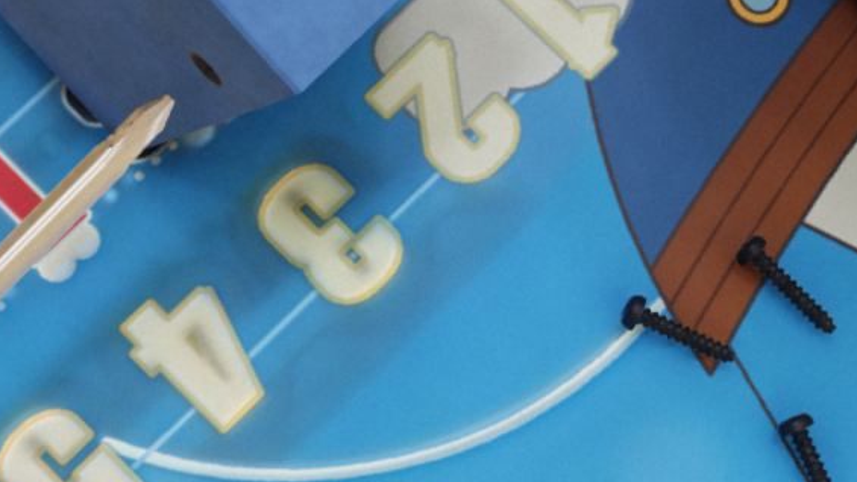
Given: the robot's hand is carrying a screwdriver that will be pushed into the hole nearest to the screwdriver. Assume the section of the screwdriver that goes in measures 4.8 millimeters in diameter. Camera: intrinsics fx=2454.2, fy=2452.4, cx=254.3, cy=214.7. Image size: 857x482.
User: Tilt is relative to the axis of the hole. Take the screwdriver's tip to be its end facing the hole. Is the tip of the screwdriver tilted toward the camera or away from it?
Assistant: toward
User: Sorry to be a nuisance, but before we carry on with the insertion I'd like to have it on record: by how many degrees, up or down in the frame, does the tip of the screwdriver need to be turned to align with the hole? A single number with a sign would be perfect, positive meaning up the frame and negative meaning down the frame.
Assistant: -2°
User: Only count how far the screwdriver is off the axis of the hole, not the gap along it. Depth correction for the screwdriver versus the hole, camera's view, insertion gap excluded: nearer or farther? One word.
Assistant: nearer
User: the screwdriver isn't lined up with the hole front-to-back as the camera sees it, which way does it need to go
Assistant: forward, toward the camera
